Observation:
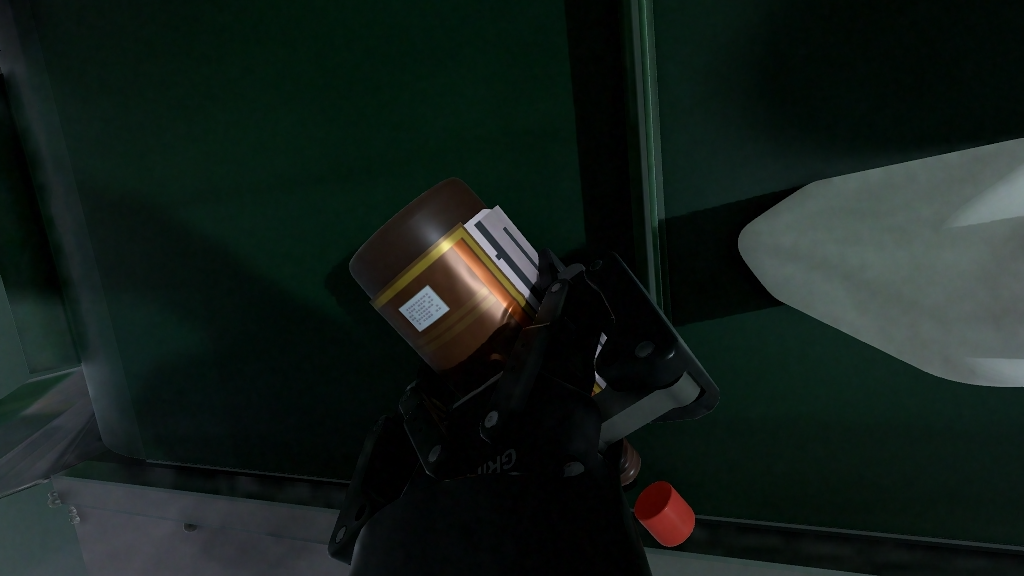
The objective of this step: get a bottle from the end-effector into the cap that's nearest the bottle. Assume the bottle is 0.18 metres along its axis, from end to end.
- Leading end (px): (623, 468)

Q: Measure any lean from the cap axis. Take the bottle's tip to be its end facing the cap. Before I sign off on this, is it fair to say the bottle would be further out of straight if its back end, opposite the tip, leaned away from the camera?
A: No

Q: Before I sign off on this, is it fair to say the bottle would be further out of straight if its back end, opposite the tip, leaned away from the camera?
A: No
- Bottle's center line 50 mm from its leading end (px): (569, 408)
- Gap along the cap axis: 28.3 mm
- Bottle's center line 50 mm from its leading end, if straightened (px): (563, 401)
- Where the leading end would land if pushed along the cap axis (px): (658, 507)
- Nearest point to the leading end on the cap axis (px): (619, 462)

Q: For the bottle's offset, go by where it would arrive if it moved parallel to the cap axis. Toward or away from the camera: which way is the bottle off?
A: Toward the camera

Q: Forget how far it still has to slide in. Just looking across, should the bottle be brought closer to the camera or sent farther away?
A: farther away

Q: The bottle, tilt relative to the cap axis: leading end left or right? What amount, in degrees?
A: 0°
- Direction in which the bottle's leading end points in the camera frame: [0.64, 0.74, 0.19]
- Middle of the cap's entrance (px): (652, 499)
